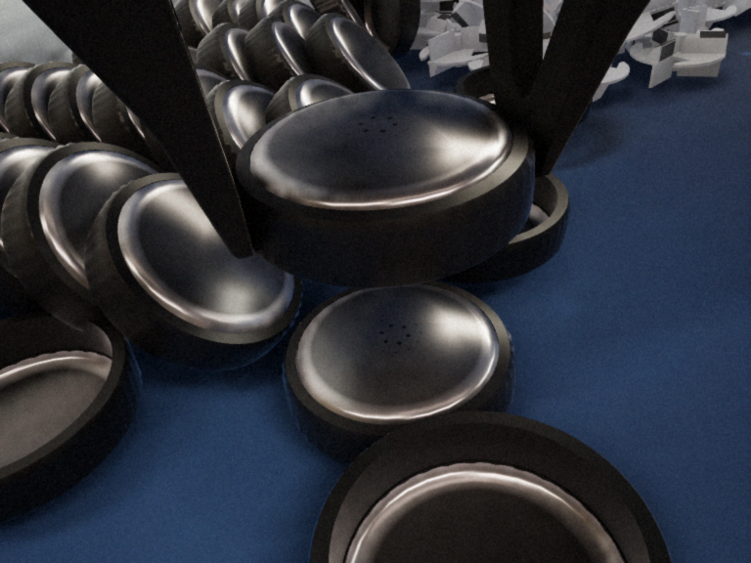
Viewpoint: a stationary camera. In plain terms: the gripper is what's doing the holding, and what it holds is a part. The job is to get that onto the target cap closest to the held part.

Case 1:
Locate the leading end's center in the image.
(385, 201)
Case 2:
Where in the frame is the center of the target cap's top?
(394, 333)
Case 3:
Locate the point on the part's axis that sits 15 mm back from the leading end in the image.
(378, 131)
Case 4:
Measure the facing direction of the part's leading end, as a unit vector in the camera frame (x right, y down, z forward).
[0.09, 0.78, 0.61]
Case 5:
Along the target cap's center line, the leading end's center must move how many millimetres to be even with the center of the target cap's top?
38 mm
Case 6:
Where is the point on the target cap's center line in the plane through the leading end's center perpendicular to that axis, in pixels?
(380, 197)
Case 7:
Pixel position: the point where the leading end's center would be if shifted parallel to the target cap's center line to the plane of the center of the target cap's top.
(399, 338)
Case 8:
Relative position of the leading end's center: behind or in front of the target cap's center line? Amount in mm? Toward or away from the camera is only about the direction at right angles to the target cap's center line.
In front, 2 mm
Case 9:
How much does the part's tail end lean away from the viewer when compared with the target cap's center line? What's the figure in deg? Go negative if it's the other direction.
-1
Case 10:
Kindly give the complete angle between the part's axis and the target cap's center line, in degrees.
1°
